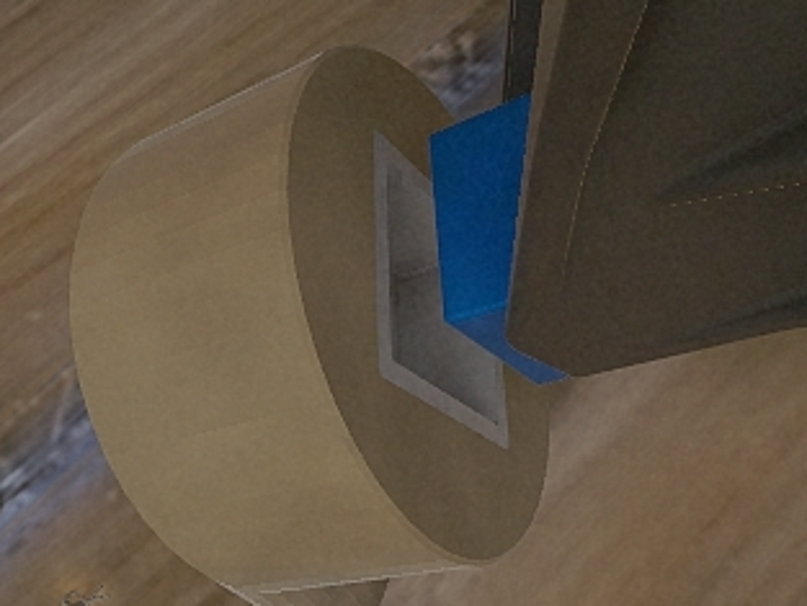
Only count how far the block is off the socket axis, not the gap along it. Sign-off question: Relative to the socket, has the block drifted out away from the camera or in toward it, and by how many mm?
In toward the camera, 2.7 mm

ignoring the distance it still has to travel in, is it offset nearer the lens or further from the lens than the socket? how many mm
nearer the lens, 2.7 mm

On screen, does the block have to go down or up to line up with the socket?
Down
